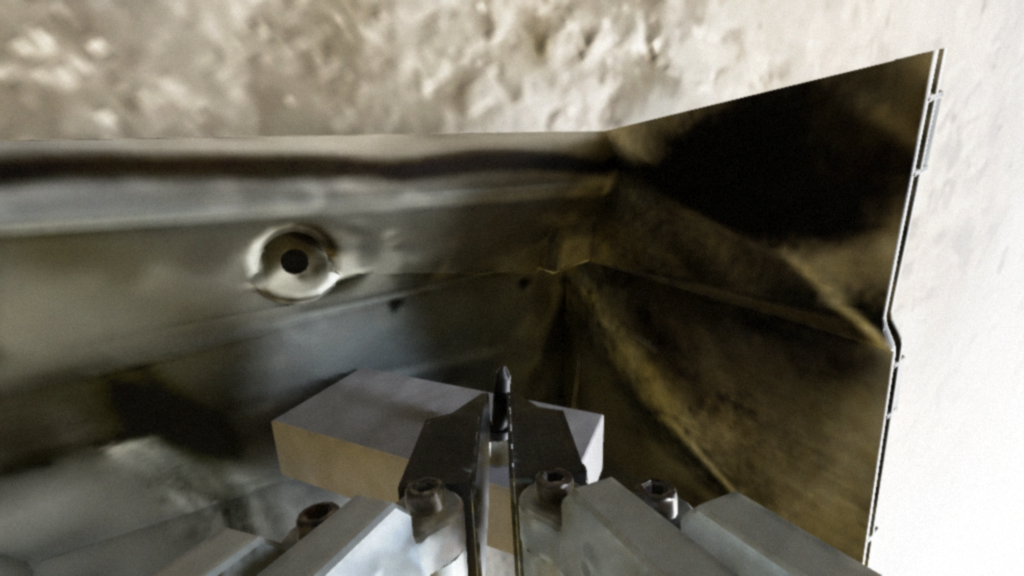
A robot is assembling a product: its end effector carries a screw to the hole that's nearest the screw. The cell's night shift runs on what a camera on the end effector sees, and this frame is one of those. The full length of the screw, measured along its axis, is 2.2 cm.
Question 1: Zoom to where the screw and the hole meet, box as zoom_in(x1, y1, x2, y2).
zoom_in(420, 340, 580, 500)
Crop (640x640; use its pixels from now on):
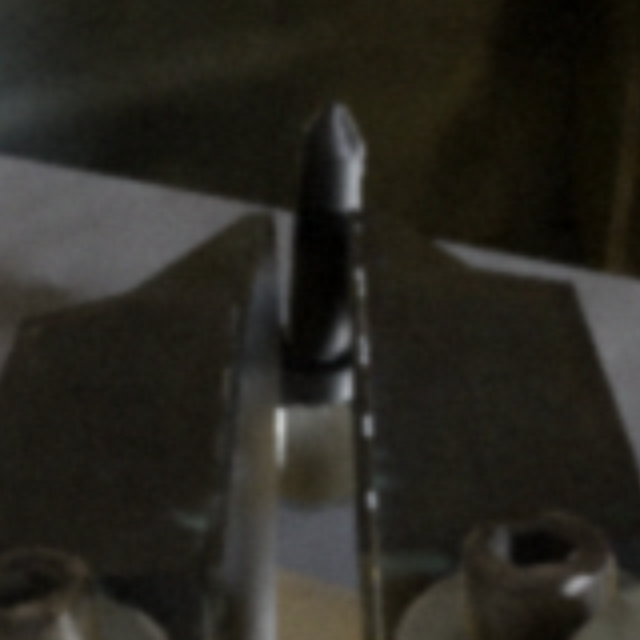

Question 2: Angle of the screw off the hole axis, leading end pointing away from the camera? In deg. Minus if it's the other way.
+1

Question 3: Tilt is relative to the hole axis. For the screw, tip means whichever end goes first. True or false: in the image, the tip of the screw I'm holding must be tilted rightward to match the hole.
True

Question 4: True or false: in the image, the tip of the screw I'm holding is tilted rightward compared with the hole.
False

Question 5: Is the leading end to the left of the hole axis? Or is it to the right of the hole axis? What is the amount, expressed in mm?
0 mm

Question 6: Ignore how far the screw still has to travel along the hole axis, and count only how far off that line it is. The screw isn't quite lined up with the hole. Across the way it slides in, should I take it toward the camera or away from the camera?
toward

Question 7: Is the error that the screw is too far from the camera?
Yes
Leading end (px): (314, 379)
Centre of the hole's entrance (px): (318, 450)
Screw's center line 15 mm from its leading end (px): (327, 193)
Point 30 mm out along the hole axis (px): (301, 49)
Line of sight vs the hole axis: 54 deg
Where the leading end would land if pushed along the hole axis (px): (314, 393)
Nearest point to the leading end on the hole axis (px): (317, 435)
